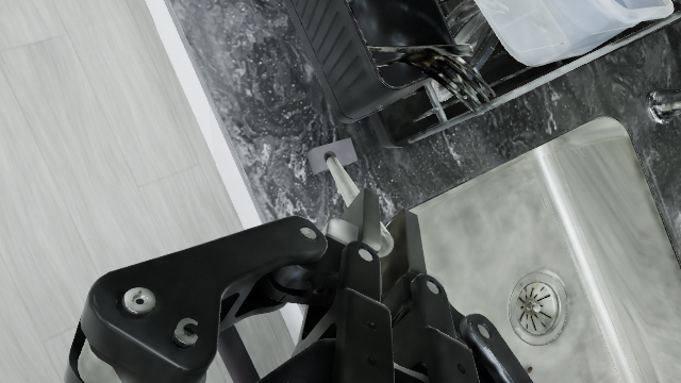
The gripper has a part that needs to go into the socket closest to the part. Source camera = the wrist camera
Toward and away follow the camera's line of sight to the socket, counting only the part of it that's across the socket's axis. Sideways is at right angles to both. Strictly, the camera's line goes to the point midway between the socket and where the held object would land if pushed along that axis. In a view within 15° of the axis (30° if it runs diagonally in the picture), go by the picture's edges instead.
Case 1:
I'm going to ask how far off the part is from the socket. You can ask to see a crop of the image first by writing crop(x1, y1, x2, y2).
crop(260, 100, 370, 210)
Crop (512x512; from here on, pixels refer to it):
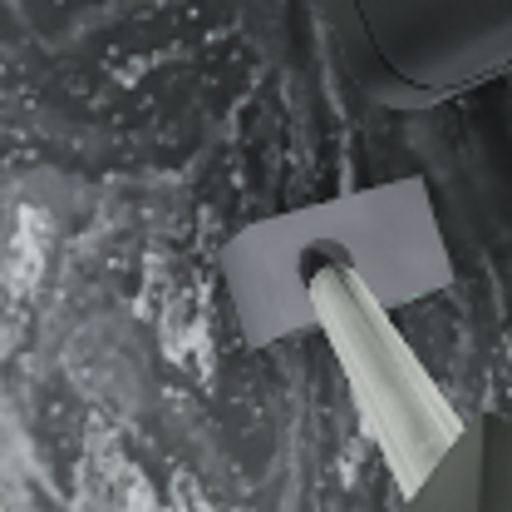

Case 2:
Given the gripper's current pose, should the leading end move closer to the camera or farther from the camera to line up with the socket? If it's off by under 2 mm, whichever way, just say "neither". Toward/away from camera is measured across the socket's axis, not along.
Farther

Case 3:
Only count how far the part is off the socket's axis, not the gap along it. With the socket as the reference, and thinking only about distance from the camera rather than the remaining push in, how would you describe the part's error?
Closer to the camera than the target

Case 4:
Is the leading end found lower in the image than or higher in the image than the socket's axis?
Lower

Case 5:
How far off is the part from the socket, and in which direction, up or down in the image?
4.9 mm down

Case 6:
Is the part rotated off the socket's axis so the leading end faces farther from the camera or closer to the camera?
Farther

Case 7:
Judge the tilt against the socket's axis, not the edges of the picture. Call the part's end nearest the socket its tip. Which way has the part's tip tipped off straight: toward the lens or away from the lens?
Away from the lens, by 18°.

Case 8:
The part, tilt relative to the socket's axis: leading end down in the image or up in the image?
Up

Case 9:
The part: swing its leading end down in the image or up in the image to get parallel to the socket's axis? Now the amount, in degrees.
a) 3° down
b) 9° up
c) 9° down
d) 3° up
c

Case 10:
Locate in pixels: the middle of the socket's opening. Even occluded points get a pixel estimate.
(326,267)

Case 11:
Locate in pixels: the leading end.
(336,290)

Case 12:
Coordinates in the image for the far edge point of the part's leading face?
(359,278)

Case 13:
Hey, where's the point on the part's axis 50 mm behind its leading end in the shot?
(361,335)

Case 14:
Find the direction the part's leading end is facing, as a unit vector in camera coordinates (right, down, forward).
[-0.10, -0.21, 0.97]

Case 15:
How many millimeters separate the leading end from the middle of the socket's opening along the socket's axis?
Can't tell exactly at this size: probably 0 to 26 mm. A closer look would help.

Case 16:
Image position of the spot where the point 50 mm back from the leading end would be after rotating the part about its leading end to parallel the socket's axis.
(419,245)

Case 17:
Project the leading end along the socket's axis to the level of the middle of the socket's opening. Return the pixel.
(320,299)

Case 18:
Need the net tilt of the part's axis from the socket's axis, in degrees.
20°
